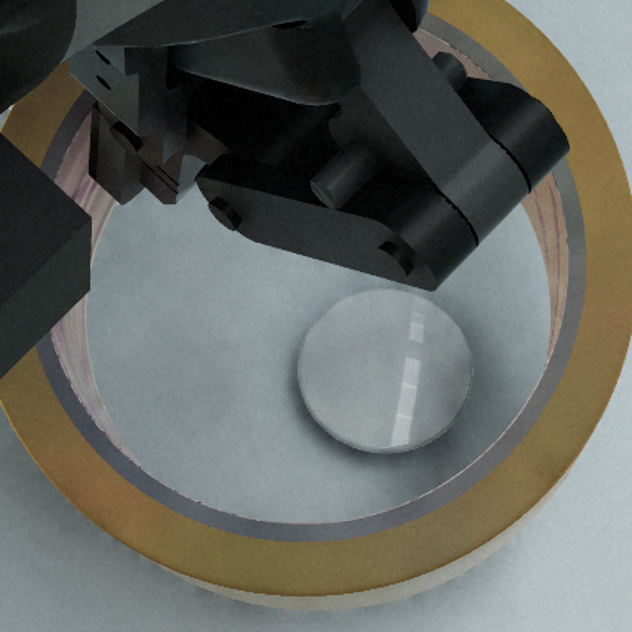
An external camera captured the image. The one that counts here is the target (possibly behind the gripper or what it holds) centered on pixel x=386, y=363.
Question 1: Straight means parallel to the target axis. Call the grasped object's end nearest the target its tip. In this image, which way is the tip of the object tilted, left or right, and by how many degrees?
Right, 2 degrees
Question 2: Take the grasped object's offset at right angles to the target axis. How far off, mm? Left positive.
12 mm
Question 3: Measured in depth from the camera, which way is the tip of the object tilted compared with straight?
Away from the camera
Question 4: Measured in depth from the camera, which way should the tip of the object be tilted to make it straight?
Toward the camera
